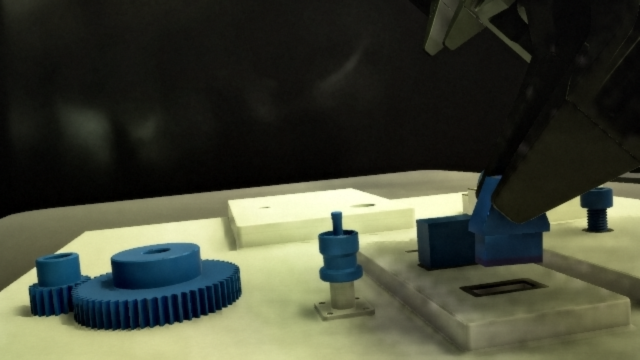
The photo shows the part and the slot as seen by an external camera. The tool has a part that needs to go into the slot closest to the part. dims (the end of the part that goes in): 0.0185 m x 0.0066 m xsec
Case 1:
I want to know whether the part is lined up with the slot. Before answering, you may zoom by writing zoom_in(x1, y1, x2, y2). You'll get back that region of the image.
zoom_in(440, 190, 600, 350)
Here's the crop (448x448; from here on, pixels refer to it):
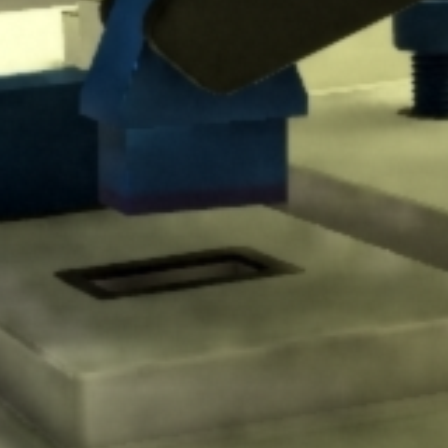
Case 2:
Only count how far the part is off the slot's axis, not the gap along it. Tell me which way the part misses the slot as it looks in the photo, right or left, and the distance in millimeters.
Right, 2.2 millimeters
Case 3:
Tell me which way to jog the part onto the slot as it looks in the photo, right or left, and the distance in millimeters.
Left, 2.2 millimeters
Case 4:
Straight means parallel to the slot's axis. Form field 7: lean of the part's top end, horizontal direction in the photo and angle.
Right, 3°
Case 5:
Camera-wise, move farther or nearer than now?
Farther
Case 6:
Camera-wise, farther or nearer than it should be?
Nearer
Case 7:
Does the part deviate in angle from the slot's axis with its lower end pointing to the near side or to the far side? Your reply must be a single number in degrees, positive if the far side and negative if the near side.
0
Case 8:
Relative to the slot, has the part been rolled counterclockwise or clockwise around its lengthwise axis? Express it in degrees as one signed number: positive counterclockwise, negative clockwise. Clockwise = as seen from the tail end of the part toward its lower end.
-1
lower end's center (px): (192, 202)
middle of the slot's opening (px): (175, 271)
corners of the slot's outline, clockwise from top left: (78, 274), (235, 252), (273, 268), (110, 292)
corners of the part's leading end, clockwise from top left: (98, 201), (254, 188), (288, 202), (126, 216)
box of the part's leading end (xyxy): [98, 188, 288, 216]
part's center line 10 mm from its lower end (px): (192, 110)
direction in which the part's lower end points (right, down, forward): [0.04, 0.99, 0.09]
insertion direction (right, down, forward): [0.08, 0.99, 0.08]
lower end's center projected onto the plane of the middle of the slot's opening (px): (196, 279)
